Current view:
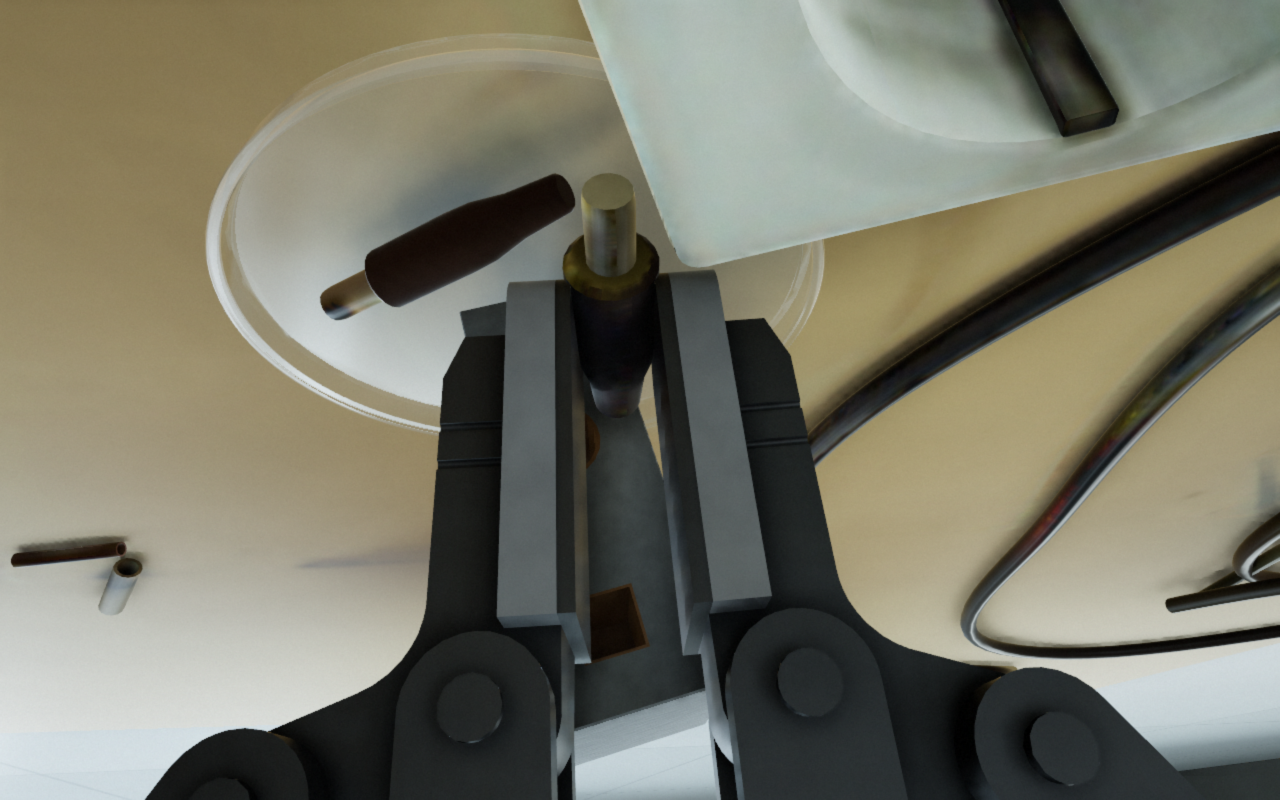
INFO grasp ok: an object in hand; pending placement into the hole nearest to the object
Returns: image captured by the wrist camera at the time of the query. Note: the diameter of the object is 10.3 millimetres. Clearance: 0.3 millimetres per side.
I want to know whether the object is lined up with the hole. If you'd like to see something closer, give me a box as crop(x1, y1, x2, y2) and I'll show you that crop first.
crop(390, 160, 750, 520)
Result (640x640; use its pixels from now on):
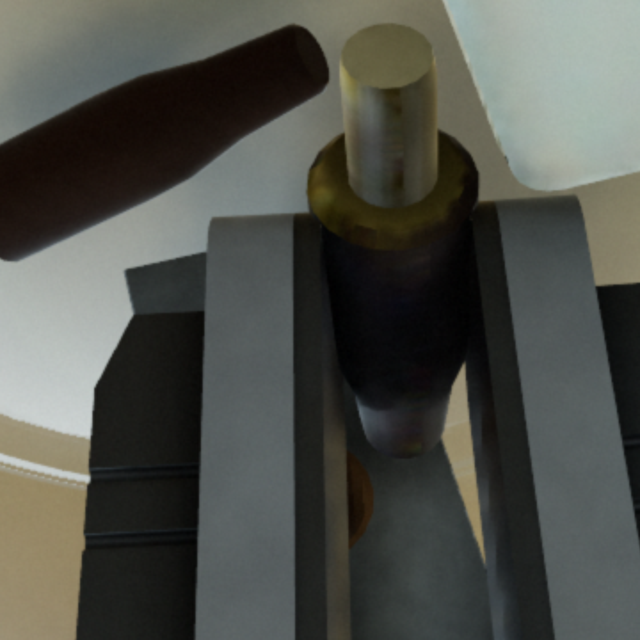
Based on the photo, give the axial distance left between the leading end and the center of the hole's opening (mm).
8.7 mm
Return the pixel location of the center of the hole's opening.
(299, 500)
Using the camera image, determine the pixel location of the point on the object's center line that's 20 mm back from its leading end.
(396, 264)
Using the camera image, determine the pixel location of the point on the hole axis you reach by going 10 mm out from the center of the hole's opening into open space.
(290, 440)
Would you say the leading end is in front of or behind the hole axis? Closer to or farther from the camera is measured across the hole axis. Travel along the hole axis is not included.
behind
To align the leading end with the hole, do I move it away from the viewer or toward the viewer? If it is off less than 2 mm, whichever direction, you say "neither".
neither
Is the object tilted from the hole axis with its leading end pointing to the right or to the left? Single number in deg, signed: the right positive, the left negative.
1
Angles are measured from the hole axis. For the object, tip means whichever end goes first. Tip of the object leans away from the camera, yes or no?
No
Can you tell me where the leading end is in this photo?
(404, 427)
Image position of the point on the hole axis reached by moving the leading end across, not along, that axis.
(291, 448)
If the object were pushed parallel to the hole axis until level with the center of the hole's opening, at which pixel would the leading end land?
(404, 480)
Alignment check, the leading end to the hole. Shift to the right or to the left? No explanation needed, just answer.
left
